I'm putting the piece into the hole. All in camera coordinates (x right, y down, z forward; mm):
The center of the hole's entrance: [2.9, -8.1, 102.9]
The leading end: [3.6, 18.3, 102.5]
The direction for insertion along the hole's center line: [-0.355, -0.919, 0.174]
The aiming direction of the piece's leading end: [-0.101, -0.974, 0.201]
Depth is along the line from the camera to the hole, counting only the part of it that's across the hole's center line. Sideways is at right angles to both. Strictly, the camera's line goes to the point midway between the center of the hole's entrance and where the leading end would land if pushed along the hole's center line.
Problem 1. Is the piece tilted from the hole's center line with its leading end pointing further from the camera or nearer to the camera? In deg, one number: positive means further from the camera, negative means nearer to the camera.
2

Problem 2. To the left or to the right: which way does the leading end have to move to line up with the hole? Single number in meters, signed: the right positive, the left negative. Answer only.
0.0089

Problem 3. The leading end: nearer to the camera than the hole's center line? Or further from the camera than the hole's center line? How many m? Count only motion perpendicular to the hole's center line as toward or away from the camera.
Further, 0.0038 m

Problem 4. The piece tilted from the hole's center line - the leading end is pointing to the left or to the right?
Right
